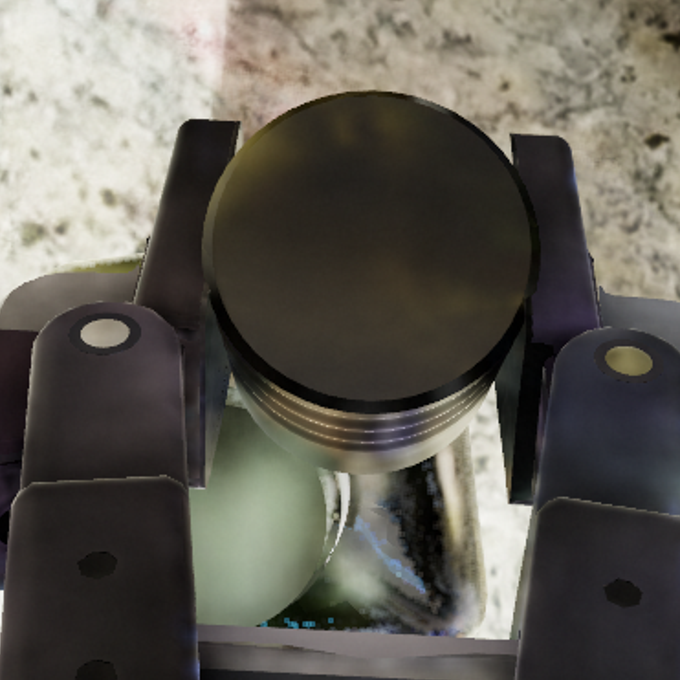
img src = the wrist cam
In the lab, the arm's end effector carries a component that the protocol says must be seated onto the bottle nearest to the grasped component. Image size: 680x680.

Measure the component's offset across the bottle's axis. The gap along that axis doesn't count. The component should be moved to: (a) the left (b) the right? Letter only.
a

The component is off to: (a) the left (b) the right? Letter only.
b

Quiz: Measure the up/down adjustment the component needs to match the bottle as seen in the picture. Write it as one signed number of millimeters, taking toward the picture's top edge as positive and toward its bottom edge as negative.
-21.4 mm

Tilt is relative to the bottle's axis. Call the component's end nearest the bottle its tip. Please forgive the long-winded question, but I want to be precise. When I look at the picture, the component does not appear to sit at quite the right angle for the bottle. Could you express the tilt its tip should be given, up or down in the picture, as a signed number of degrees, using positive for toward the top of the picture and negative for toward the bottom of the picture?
+15°

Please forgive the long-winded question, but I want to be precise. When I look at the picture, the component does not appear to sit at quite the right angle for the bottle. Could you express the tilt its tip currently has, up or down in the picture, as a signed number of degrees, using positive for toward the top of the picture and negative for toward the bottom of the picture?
-15°

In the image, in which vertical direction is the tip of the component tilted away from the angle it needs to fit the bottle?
Down

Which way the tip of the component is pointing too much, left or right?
It points too much to the left.

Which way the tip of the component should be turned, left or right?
It should be turned to the right.
